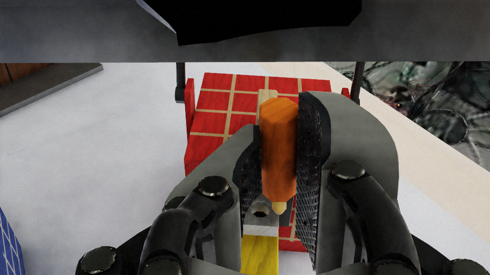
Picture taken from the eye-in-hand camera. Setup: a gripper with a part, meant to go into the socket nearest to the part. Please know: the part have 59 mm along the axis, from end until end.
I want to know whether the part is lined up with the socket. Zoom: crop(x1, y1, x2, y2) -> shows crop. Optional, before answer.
crop(220, 150, 330, 260)
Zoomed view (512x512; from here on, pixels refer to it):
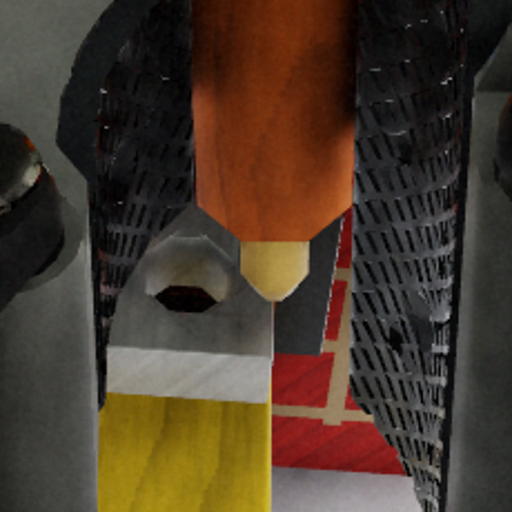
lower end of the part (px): (274, 287)
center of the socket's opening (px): (187, 275)
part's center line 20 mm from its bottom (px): (273, 151)
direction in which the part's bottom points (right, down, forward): [0.06, 0.70, 0.71]
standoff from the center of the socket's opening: 0.0027 m
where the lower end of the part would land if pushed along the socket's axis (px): (271, 306)
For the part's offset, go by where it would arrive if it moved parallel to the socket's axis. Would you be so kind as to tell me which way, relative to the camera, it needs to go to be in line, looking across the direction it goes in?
Away from the camera
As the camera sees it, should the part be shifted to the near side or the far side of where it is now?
the far side
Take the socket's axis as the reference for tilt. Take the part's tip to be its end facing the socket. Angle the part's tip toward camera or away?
toward
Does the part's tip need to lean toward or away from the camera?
It needs to lean toward the camera.
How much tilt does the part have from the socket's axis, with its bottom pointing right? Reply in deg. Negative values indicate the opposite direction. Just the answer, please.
4.5
